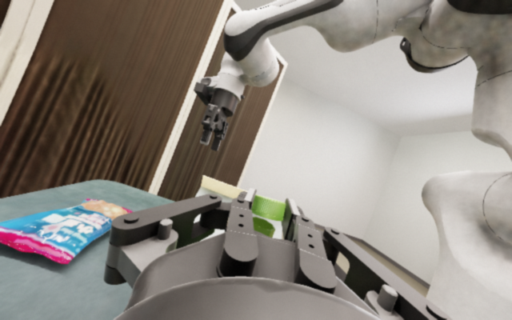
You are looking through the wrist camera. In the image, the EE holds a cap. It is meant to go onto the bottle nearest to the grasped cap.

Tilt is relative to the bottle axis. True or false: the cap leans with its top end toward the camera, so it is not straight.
False
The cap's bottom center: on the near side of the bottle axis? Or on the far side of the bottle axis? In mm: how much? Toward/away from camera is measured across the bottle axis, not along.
Hard to tell from this view: somewhere between 5 mm to the near side and 7 mm to the far side. A closer look or another angle would help.
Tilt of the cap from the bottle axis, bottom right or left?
Right
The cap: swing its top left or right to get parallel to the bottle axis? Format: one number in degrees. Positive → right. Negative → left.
+8
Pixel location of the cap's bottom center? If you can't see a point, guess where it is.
(266, 215)
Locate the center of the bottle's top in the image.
(262, 223)
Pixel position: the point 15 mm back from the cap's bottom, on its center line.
(270, 199)
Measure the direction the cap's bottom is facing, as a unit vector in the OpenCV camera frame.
[-0.26, 0.95, -0.17]
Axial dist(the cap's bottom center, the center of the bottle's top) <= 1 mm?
No
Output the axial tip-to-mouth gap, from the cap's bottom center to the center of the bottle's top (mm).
7 mm
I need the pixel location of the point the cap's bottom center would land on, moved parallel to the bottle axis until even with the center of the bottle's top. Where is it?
(263, 222)
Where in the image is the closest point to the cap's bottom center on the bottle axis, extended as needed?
(265, 215)
